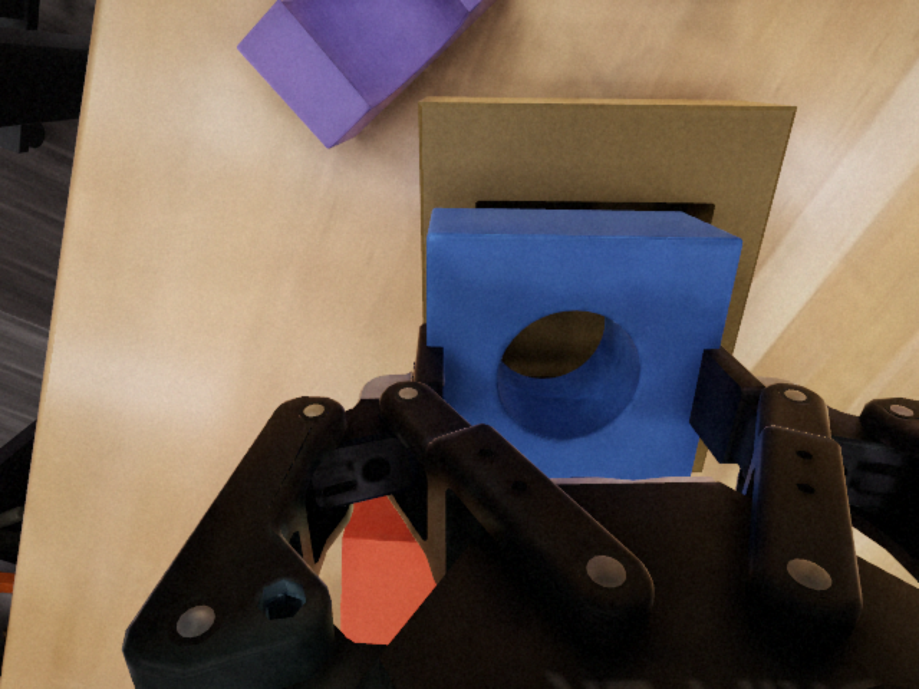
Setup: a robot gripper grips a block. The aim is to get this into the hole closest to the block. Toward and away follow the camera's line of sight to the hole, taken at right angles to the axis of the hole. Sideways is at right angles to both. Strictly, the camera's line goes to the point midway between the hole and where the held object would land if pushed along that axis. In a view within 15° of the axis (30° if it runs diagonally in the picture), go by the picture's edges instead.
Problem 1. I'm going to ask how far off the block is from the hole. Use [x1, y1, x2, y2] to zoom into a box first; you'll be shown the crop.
[330, 130, 830, 630]
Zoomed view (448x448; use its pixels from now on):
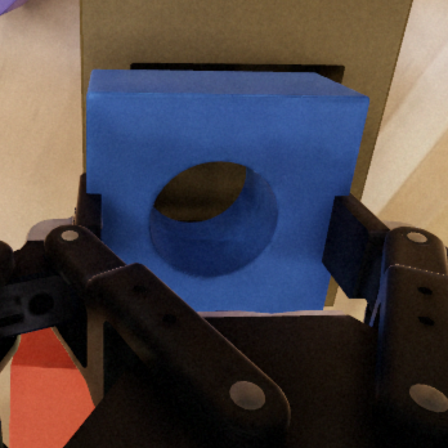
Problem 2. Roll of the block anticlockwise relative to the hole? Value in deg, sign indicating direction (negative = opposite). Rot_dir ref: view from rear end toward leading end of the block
-0.6
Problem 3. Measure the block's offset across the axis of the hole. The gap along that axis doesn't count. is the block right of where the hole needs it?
no
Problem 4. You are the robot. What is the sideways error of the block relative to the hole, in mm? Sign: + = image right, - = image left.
-12 mm
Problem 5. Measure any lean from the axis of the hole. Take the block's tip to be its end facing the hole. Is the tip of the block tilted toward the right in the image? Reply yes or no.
no
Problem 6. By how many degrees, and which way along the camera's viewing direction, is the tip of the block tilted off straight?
2.0° away from the camera
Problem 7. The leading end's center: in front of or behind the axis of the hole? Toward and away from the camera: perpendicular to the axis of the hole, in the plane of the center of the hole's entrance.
In front
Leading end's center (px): (195, 176)
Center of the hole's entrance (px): (225, 163)
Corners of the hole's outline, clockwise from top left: (129, 62), (345, 65), (306, 247), (125, 244)
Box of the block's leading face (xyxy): [90, 68, 316, 266]
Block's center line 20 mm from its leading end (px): (205, 199)
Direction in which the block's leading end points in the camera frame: [-0.02, -0.40, 0.92]
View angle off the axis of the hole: 25.7°
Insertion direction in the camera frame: [0.01, -0.44, 0.90]
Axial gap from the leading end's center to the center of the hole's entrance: 14 mm
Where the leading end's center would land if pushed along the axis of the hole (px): (190, 161)
